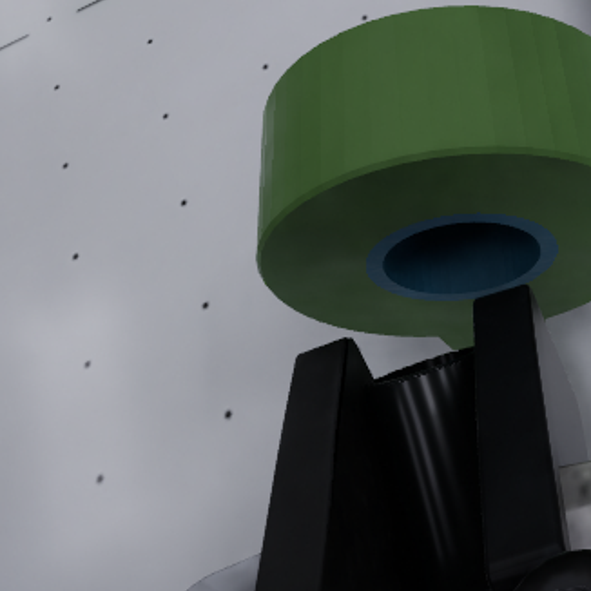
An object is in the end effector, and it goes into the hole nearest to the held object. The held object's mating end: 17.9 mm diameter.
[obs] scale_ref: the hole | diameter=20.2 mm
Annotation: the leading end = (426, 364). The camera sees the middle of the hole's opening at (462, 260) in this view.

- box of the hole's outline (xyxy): [382, 222, 540, 294]
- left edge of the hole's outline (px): (383, 268)
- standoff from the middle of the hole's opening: 13 mm
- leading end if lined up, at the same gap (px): (472, 360)
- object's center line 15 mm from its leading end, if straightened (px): (435, 500)
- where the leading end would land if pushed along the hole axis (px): (419, 264)

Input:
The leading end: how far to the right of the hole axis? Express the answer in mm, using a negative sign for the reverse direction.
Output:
-6

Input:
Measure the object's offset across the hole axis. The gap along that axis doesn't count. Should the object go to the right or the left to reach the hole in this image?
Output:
The right

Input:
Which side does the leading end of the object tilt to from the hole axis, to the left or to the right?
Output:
left

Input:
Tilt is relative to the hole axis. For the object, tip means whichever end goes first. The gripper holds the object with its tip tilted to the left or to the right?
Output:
The tip is tilted to the left.

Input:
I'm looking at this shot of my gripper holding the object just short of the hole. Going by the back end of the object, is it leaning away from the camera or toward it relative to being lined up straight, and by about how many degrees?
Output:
Away from the camera, 25°

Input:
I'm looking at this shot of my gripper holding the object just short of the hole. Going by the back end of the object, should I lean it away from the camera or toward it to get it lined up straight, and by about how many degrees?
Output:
Toward the camera, 25°

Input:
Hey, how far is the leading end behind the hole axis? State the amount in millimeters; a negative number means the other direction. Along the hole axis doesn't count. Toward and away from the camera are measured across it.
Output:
0
